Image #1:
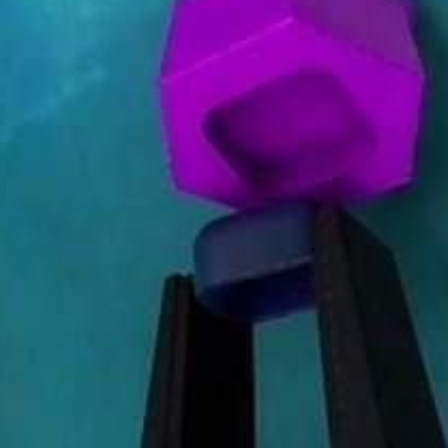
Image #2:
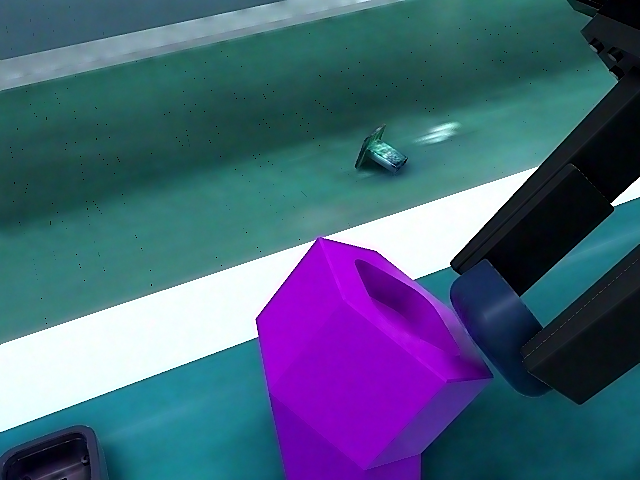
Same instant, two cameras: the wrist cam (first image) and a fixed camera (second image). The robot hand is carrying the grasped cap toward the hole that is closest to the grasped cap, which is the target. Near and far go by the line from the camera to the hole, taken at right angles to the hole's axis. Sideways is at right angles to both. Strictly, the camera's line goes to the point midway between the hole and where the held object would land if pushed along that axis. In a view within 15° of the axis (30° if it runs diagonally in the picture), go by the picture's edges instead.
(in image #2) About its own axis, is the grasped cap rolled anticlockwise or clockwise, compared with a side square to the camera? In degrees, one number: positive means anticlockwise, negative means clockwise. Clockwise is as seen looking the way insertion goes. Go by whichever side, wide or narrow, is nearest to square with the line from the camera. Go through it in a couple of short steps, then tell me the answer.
Across its leading end, its midline runs from [452, 310] to [508, 379]
Square to the camera, that would run from [450, 305] to [513, 389]
So it's rolled about 32° anticlockwise
Answer: +32
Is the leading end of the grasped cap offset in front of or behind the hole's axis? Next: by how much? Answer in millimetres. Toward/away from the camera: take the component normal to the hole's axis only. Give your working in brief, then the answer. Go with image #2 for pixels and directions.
Image #2: leading end at [481, 346], hole at [406, 305]
Image #1: leading end at [270, 224], hole at [292, 137]
Let g be the gap along the axis, d the offset away from image #2's camera, and s the offset to the right in image #2
s ≈ 22.0 mm
In image #2 it looks 4.8 mm out along the axis: 0.96 g + 0.29 d - 0.02 s = 4.8
In image #1 it looks -5.9 mm across the axis (right is positive): 0.97 d - 0.23 s = -5.9
Solving: g = 5.7 mm, d = -0.9 mm
Answer: 0.9 mm in front
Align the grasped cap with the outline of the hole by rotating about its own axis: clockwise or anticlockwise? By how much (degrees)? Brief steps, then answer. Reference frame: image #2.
Across its leading end, its midline runs from [452, 310] to [508, 379]
Matched to the hole, that would run from [456, 317] to [503, 372]
So it's rolled about 14° clockwise
Answer: 14 degrees anticlockwise
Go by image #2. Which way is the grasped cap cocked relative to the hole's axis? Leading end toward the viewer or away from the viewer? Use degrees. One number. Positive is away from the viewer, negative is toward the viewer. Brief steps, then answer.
If it were straight, the grasped cap would be seen about 75° from end-on
It's seen about 86° from end-on
Its back end leans 86 - 75 = 11° away from the viewer, so its leading end points toward the viewer
Answer: -11
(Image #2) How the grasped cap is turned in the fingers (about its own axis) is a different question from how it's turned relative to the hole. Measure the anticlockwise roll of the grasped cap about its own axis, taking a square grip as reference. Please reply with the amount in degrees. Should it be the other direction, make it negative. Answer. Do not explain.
-19
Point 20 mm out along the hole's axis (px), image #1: [296, 214]
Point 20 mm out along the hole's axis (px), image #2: [452, 251]
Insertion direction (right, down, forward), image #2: [-0.58, 0.76, 0.30]
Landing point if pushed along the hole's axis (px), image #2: [467, 361]
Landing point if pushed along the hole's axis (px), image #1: [270, 203]
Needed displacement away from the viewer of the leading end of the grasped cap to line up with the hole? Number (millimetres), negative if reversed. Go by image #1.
-21.4
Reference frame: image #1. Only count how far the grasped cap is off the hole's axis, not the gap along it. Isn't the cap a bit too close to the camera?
No
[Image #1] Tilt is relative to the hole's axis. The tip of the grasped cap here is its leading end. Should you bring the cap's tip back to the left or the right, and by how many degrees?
The right, 8°
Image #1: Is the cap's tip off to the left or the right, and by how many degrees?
The left, 8°
